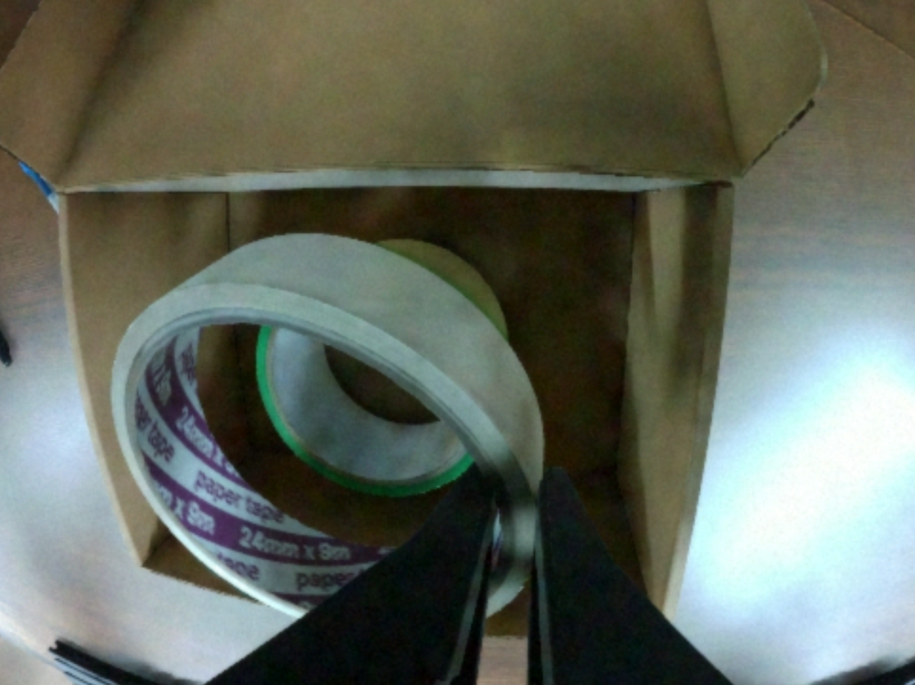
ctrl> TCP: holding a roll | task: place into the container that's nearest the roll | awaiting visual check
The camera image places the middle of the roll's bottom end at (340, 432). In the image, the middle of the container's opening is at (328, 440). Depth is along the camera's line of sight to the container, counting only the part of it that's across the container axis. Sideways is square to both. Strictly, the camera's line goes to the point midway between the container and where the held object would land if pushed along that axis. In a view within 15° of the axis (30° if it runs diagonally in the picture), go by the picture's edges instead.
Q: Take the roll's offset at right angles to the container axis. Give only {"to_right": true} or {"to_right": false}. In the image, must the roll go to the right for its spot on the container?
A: {"to_right": false}
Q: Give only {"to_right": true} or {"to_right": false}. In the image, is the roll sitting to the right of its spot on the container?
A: {"to_right": true}
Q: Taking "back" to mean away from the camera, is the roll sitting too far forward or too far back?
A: too far forward
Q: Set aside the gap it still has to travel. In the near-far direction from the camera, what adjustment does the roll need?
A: Move it farther from the camera.
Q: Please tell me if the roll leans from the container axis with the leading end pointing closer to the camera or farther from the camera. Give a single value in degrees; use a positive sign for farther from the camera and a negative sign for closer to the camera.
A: -10
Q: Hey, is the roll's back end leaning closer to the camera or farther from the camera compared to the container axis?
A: farther
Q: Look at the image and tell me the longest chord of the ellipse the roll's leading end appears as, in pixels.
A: 395 px
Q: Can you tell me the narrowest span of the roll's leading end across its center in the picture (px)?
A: 294 px
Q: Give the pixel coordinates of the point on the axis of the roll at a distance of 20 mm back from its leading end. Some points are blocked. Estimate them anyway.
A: (306, 494)
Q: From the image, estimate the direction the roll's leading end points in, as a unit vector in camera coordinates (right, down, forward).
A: [0.00, -0.39, 0.92]
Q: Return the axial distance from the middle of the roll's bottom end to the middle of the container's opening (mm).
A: 13 mm
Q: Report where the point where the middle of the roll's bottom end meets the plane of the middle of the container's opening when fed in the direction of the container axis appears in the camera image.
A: (358, 409)
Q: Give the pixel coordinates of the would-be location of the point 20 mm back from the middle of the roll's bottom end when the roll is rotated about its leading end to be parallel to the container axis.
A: (305, 477)
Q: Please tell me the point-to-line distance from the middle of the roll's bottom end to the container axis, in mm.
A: 13 mm
